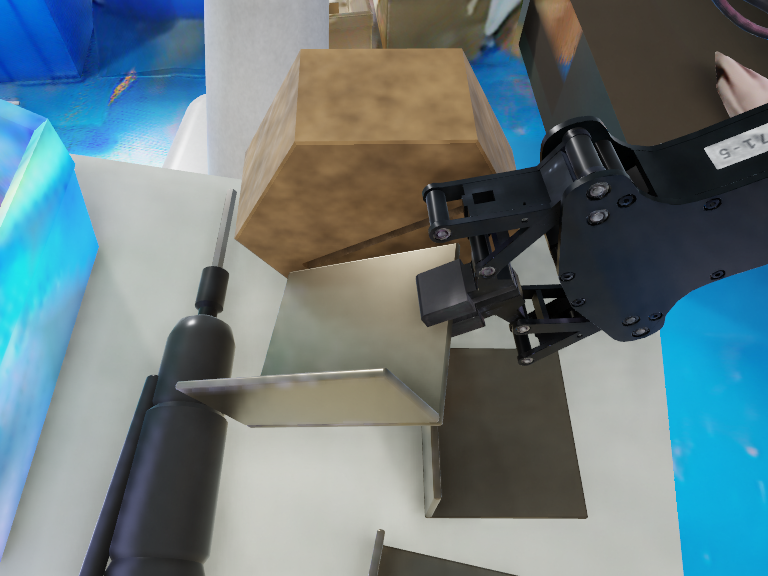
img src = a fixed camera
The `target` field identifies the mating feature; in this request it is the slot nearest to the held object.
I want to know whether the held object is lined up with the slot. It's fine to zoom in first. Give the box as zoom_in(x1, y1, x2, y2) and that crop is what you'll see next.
zoom_in(180, 200, 530, 550)
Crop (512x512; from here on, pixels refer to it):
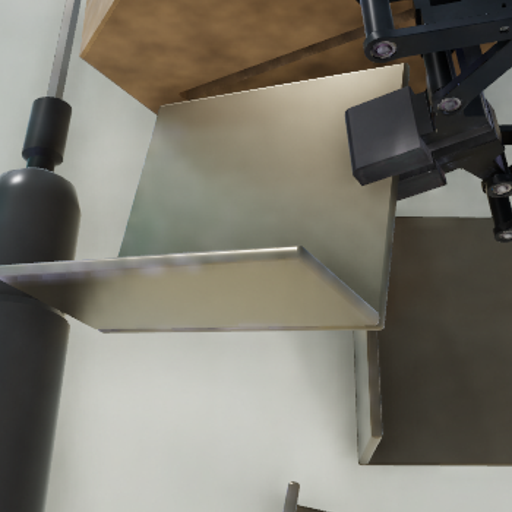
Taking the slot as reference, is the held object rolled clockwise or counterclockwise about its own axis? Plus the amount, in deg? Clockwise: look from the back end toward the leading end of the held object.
Clockwise, 1°
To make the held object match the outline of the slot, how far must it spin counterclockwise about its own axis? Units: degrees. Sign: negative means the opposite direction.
1
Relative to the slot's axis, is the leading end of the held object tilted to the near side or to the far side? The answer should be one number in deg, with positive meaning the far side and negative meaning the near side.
-1
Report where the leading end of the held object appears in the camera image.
(275, 86)
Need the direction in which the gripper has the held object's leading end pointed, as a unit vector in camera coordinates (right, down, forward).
[0.15, -0.85, 0.50]
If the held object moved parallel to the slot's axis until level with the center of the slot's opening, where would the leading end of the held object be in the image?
(274, 55)
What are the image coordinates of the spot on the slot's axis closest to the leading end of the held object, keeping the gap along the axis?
(299, 86)
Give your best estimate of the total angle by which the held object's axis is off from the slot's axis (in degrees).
11°
